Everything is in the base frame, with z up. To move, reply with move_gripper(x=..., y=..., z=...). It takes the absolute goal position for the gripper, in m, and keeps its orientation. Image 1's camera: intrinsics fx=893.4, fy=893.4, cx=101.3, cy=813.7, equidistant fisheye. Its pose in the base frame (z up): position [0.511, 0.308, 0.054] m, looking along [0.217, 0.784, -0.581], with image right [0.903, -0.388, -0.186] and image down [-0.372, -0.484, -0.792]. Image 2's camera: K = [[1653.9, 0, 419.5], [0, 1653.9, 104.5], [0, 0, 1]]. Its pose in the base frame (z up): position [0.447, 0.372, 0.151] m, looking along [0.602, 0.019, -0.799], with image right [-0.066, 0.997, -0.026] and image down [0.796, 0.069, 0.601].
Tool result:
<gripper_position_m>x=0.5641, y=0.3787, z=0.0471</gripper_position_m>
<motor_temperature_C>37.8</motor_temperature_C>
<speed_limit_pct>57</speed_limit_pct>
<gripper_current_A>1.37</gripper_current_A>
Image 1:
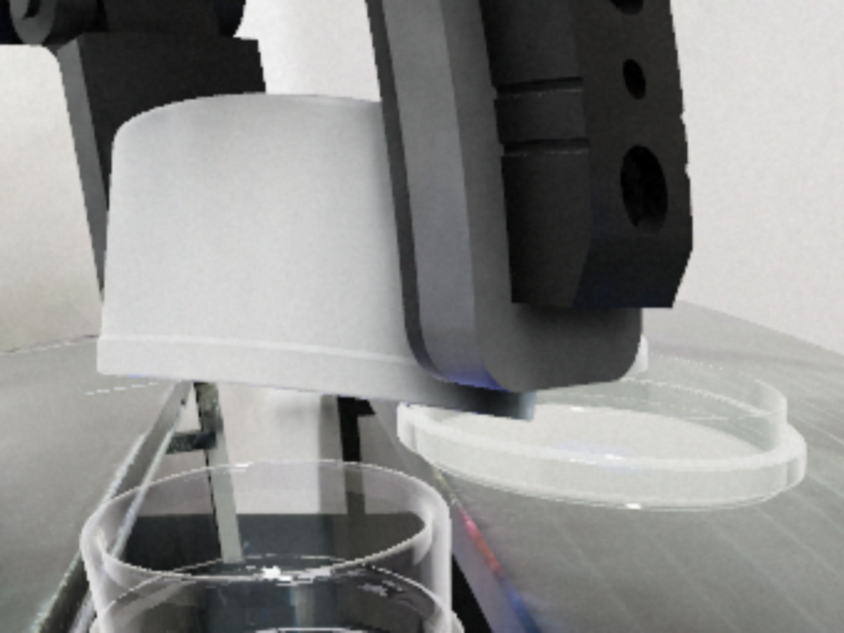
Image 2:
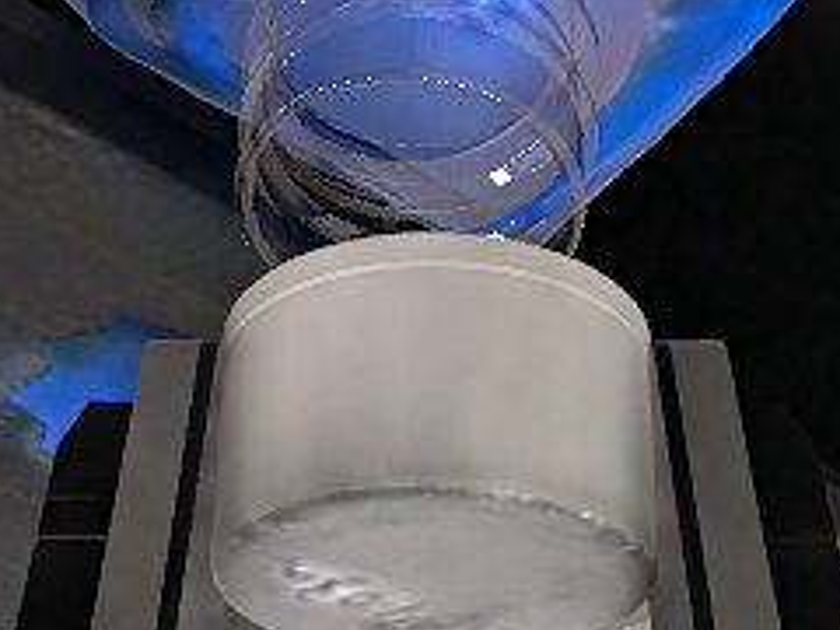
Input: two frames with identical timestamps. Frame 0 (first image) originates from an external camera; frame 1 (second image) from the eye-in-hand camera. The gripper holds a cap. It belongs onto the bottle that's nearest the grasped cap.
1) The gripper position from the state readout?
x=0.5641, y=0.3787, z=0.0471
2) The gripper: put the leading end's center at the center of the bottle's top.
move_gripper(x=0.5546, y=0.3752, z=0.0383)
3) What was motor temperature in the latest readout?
37.8 C
